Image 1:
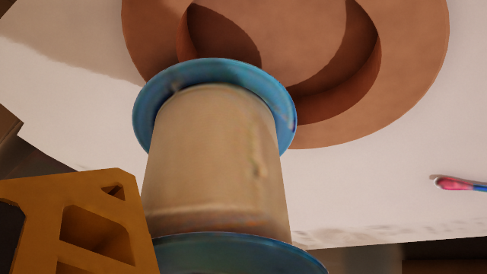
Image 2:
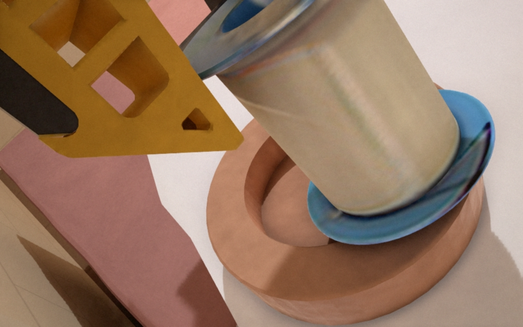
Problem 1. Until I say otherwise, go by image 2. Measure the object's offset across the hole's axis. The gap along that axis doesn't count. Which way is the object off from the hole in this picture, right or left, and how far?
Right, 18.4 mm

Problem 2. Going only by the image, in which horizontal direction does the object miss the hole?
Rightward

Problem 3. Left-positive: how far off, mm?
-18.4 mm

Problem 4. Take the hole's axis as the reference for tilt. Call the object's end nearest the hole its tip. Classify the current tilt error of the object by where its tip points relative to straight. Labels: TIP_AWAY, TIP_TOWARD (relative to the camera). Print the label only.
TIP_TOWARD

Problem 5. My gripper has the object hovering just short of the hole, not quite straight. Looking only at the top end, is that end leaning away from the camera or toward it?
Away from the camera.

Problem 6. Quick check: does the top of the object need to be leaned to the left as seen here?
No.

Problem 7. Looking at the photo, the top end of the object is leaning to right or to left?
left

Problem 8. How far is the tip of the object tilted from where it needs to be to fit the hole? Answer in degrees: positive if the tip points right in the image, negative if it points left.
+9°

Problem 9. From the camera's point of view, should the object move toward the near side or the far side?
Toward the far side.
